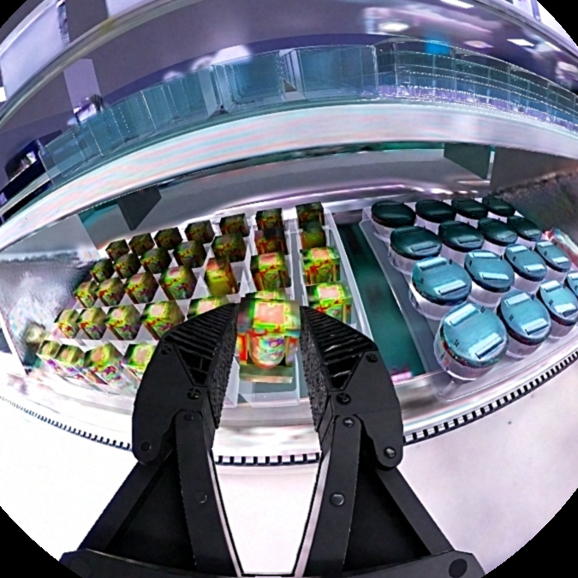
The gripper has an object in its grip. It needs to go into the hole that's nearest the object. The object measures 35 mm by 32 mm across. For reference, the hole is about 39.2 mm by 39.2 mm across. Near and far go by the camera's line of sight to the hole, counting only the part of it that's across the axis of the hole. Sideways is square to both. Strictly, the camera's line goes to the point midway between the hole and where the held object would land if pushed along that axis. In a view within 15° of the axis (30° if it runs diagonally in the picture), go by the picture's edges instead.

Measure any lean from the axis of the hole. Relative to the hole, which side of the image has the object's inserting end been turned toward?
Left

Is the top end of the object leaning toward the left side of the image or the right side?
Right side

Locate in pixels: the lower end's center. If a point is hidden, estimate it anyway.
[265, 362]

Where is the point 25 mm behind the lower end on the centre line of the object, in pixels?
[267, 341]

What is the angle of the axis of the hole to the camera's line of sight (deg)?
31

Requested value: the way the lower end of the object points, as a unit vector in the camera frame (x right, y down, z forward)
[-0.08, 0.78, 0.62]

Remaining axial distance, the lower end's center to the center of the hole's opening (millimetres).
5.2 mm

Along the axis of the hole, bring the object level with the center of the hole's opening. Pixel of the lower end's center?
[267, 365]

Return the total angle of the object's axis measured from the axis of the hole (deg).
14
